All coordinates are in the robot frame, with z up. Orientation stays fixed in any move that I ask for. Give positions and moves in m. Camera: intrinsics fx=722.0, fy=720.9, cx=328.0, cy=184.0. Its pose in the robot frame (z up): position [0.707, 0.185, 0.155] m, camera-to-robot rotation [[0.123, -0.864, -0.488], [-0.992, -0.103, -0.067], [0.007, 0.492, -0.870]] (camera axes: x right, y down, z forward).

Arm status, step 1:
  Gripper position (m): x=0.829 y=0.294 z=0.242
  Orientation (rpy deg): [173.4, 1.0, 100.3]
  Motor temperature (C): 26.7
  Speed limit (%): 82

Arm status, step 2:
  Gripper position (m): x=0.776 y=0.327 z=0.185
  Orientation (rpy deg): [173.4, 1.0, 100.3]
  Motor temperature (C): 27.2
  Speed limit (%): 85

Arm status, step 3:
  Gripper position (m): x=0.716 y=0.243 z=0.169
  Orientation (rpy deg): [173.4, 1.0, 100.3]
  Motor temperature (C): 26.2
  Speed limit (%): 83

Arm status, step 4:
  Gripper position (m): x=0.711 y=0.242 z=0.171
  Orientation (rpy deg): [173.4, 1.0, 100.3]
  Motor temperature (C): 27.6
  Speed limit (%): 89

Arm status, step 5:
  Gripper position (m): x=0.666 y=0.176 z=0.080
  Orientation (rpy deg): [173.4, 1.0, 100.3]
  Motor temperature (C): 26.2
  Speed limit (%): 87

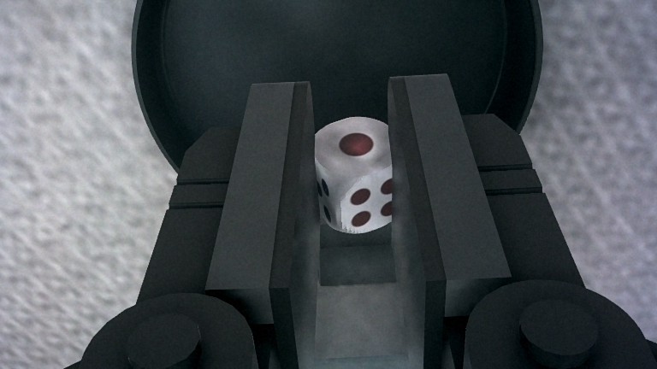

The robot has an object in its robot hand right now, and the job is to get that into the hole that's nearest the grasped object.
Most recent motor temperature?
26.2 C

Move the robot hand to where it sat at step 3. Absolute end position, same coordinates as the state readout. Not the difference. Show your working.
Now at x=0.666 y=0.176 z=0.080
Move by x=0.050 y=0.067 z=0.089
x: 0.666 + 0.050 = 0.716
y: 0.176 + 0.067 = 0.243
z: 0.080 + 0.089 = 0.169
=> x=0.716 y=0.243 z=0.169
